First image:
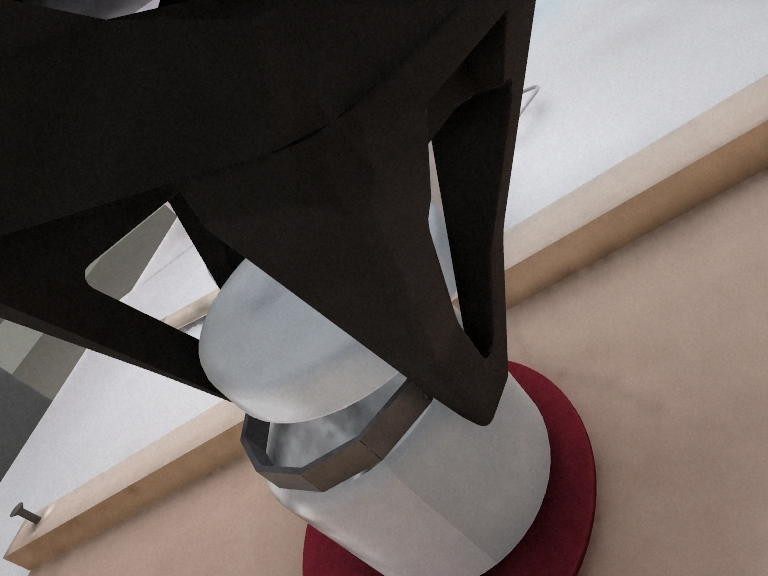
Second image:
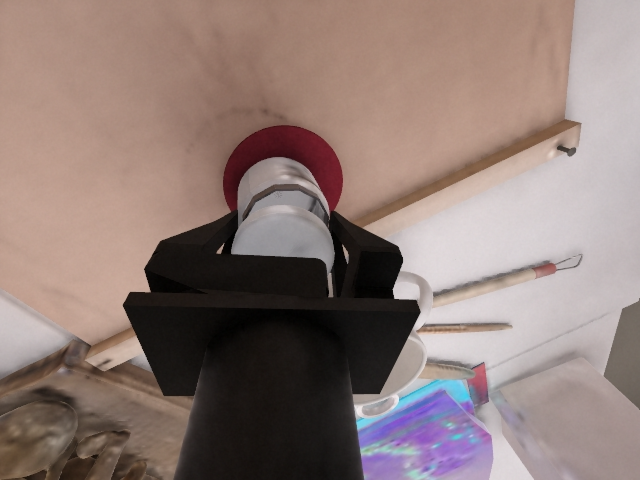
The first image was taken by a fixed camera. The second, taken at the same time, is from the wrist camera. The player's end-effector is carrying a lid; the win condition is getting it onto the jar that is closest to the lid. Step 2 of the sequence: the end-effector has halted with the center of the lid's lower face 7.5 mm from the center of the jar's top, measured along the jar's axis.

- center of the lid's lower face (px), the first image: [336, 304]
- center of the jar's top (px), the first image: [331, 362]
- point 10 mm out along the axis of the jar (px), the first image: [302, 335]
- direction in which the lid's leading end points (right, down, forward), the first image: [0.48, 0.67, 0.57]
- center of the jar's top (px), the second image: [286, 228]
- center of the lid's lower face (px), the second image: [284, 249]
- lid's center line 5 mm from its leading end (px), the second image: [283, 254]
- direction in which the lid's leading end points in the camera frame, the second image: [-0.07, -0.52, 0.85]
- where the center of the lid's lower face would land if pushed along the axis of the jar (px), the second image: [282, 243]
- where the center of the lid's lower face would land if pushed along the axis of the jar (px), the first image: [356, 325]

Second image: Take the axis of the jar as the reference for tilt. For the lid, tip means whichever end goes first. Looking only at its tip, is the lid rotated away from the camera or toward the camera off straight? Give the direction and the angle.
Away from the camera, 3°

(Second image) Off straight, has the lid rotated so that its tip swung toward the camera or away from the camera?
Away from the camera

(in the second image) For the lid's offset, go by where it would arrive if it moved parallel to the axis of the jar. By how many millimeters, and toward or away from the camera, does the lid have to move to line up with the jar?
9.7 mm toward the camera.

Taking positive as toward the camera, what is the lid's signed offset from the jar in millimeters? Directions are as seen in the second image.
-9.7 mm
